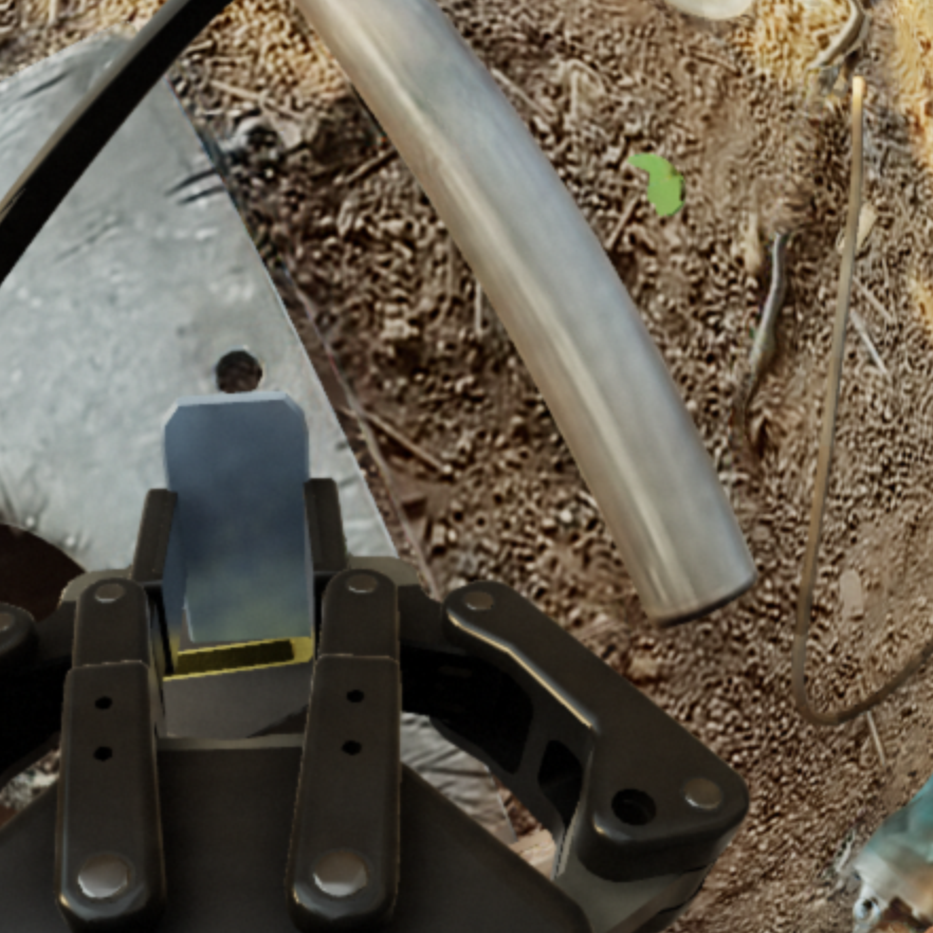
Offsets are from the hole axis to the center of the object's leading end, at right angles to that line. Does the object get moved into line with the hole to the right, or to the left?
left

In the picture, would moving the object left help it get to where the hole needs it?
Yes

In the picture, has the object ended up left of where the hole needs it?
No

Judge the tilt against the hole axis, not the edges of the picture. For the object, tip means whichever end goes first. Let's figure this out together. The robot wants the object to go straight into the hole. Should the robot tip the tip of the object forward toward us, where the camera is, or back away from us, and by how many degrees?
Forward toward us, 6 degrees.

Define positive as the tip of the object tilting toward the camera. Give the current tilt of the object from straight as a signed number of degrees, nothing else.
-6

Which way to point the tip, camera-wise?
Toward the camera.

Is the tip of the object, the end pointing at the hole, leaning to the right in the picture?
No
